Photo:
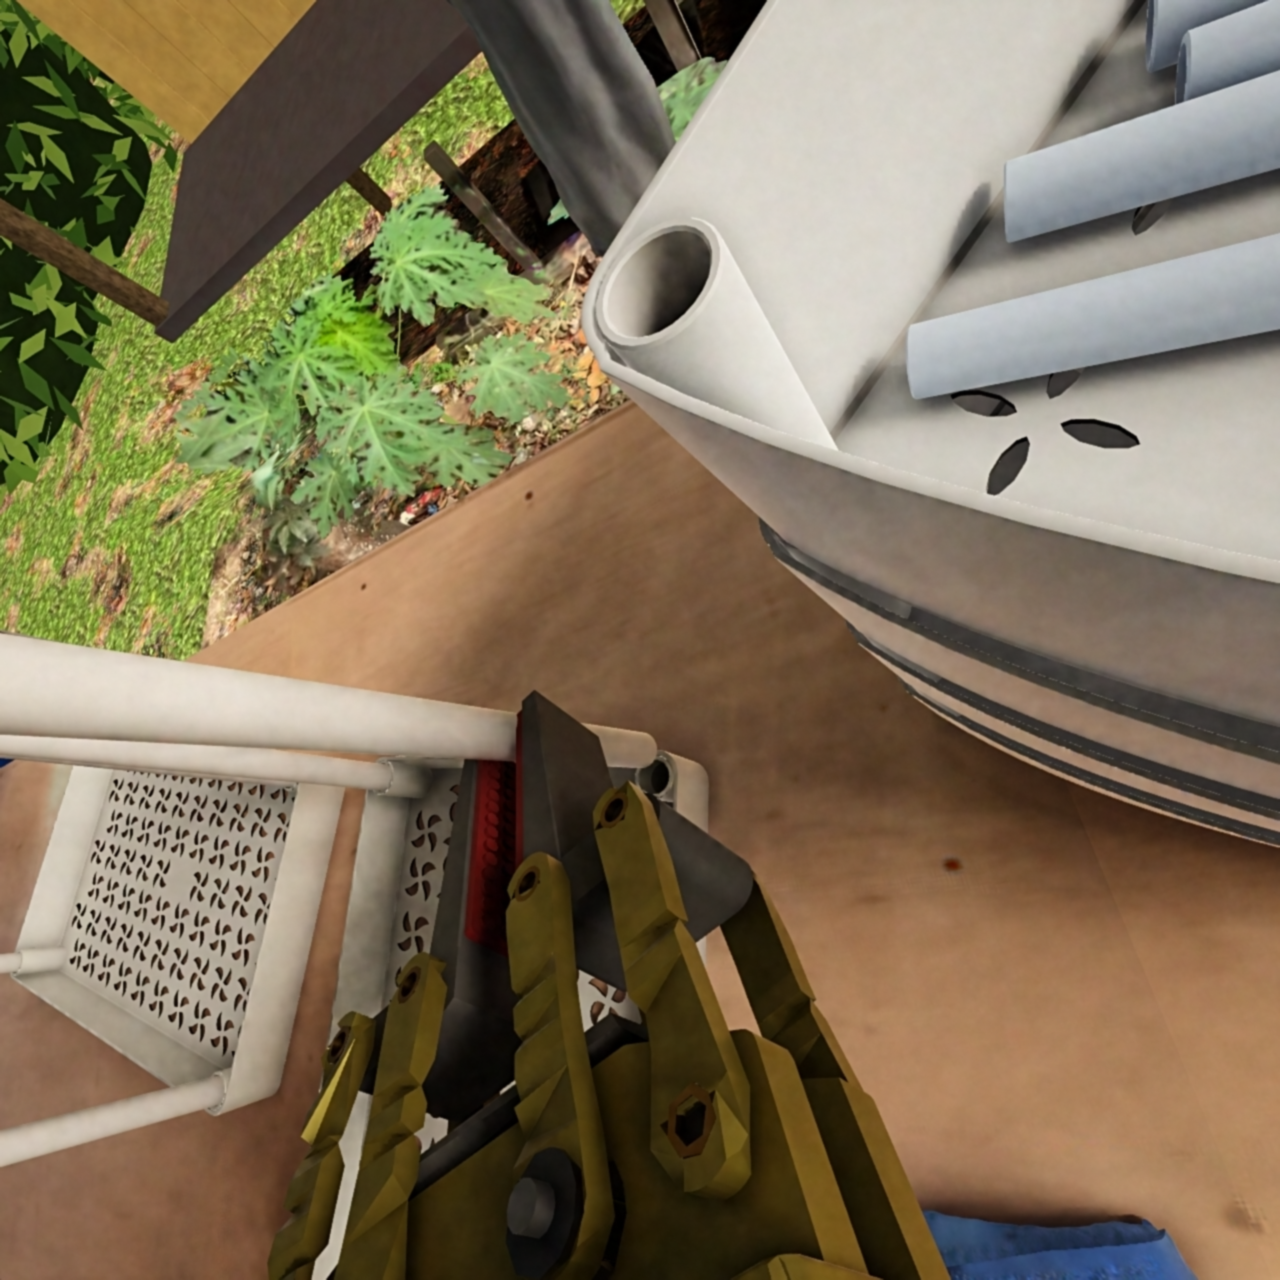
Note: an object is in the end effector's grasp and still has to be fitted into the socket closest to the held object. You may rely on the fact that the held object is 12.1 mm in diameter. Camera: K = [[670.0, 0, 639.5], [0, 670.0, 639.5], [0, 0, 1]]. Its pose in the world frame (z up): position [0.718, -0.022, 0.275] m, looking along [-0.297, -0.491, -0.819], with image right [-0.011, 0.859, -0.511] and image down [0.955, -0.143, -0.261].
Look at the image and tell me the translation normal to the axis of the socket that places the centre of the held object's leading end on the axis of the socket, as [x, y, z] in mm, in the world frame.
[7.6, -3.1, 0.0]
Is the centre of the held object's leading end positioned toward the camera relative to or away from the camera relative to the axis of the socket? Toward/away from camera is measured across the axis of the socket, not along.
toward
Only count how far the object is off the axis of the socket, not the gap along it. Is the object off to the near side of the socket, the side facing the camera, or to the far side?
near
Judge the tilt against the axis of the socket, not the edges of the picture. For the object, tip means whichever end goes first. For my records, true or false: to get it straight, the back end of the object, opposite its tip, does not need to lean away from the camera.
False
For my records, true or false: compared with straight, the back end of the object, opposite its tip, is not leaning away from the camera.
True
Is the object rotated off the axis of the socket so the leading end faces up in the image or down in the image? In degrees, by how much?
up, 4°
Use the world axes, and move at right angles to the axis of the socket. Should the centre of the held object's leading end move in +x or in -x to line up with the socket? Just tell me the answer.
+x
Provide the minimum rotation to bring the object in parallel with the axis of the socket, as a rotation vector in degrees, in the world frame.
[4, -5, 0]
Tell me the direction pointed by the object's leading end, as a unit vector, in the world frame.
[-0.08, -0.06, -0.99]
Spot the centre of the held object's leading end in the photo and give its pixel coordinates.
x=641, y=750
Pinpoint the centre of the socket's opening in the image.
x=653, y=776
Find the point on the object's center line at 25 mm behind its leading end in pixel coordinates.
x=605, y=746
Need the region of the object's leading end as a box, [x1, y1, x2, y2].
[626, 732, 657, 767]
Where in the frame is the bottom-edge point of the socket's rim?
x=650, y=793
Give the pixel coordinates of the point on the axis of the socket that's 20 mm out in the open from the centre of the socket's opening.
x=624, y=771
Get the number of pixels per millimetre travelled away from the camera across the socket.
2.4
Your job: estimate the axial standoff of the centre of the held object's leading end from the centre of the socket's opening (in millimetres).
13.8 mm
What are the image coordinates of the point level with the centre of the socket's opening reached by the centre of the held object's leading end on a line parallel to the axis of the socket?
x=661, y=754
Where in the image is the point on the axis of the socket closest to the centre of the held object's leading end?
x=633, y=772
